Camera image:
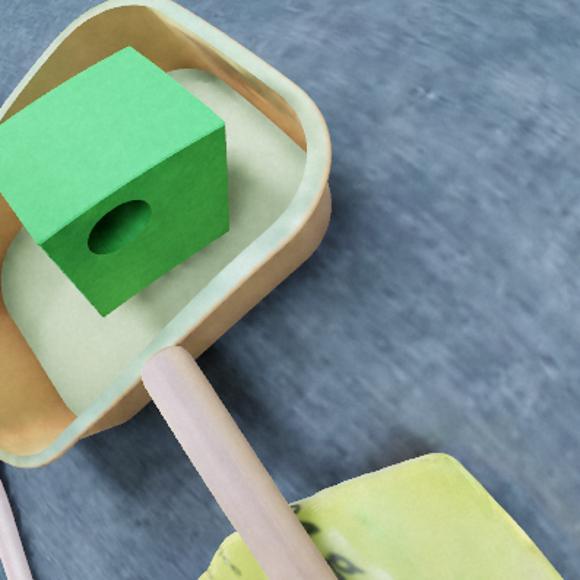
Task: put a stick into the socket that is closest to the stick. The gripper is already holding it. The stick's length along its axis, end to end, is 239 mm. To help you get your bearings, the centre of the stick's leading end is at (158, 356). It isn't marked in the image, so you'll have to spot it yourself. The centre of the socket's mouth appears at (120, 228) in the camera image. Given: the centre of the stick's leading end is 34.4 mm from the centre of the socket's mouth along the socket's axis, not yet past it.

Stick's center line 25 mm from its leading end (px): (209, 431)
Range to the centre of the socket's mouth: 13.3 cm
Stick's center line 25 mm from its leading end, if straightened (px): (212, 430)
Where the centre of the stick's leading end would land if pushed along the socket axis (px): (93, 269)

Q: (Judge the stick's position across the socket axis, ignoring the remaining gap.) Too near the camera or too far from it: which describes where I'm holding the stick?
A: Too far from it.

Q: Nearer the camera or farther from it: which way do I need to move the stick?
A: Nearer the camera.

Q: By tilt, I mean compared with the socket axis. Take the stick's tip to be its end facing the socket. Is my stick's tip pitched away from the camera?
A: Yes.

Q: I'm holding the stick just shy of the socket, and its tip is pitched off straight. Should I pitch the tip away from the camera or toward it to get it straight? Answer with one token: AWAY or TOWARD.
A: TOWARD

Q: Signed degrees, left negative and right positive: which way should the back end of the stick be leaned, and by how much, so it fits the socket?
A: +2°

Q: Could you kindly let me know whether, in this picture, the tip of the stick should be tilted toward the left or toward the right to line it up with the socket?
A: The tip should be tilted toward the left.
